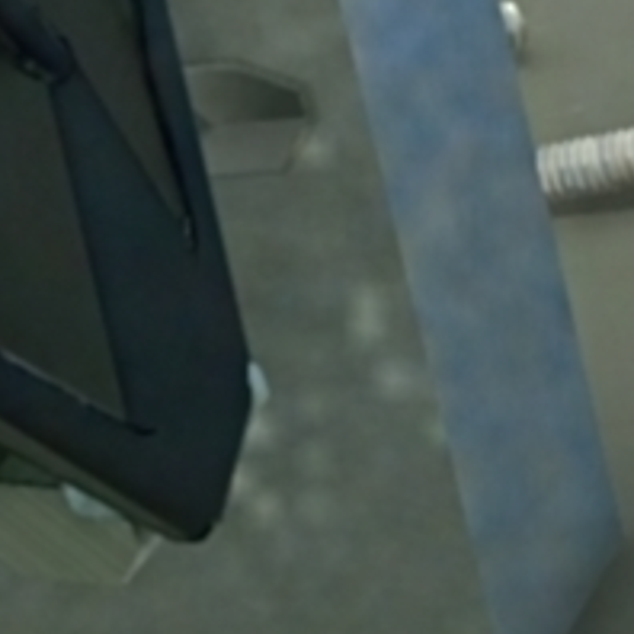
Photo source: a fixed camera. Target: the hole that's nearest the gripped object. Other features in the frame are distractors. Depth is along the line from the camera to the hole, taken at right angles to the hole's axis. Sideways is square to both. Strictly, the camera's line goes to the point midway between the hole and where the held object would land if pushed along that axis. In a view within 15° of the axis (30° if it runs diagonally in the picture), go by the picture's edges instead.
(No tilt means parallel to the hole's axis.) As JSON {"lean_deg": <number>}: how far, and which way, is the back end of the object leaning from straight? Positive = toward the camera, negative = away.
{"lean_deg": -16}

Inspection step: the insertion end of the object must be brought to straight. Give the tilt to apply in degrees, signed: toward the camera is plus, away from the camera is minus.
-16°

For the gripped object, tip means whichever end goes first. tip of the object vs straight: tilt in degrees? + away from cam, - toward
-16°

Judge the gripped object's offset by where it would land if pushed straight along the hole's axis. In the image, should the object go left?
Yes

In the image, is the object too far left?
No
